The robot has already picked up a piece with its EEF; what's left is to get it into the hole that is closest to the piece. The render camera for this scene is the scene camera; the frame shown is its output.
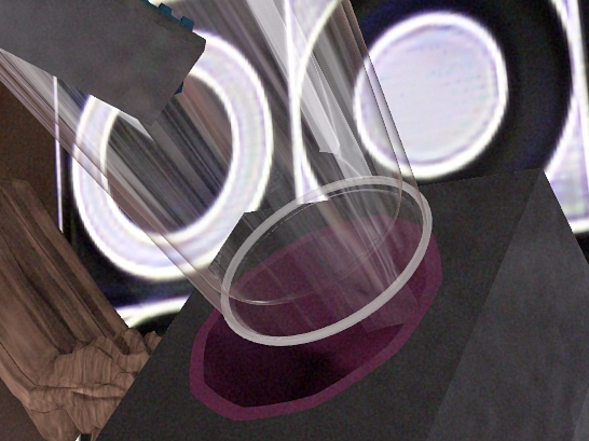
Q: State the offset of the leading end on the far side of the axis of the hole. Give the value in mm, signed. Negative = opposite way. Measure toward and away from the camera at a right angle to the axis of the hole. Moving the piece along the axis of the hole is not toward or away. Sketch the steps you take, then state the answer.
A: Leading end at (325, 259), hole at (311, 310)
Gap along the axis ≈ 13.2 mm
Pushed straight in, it lands at (352, 301)
Its miss has a component of 14.2 px nearer to the camera
Scale that way ≈ 2.34 px/mm
Offset = 14.2 / 2.34 = 6.1 mm
Answer: -6.1

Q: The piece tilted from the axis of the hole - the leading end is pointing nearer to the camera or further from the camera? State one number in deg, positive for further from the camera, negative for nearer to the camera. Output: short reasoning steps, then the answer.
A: If it were straight, the piece would be seen about 59° from end-on
It's seen about 55° from end-on
Its rear end leans 59 - 55 = 4° nearer to the camera, so its leading end points further from the camera
Answer: +4
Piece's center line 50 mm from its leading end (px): (216, 84)
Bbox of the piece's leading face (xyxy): [222, 180, 433, 348]
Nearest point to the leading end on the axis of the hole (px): (284, 269)
